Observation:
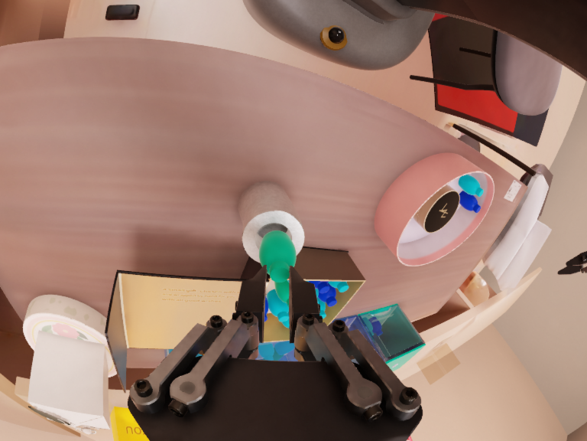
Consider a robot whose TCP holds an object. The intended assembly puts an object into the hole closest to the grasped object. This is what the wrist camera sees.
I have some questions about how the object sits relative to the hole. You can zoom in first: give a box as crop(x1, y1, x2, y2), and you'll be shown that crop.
crop(240, 220, 340, 320)
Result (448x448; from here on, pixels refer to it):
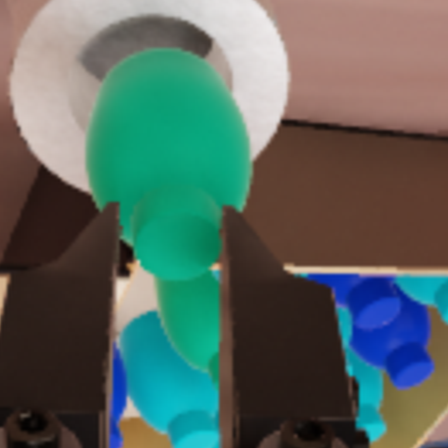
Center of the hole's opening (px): [150, 89]
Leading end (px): [162, 103]
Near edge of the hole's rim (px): [140, 15]
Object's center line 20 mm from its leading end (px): [169, 167]
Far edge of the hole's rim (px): [160, 158]
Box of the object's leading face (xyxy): [95, 44, 228, 158]
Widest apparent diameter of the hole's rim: 167 px
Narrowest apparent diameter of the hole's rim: 144 px
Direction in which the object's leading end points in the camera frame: [-0.11, -0.44, 0.89]
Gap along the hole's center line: 0.2 mm
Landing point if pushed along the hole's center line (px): [162, 102]
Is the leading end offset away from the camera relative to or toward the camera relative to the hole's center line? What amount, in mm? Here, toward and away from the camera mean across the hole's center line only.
2.9 mm away
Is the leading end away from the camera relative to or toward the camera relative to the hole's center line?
Away
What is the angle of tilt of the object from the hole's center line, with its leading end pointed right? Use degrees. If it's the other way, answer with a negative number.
1
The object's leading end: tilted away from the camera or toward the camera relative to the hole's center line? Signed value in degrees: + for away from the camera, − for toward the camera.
0
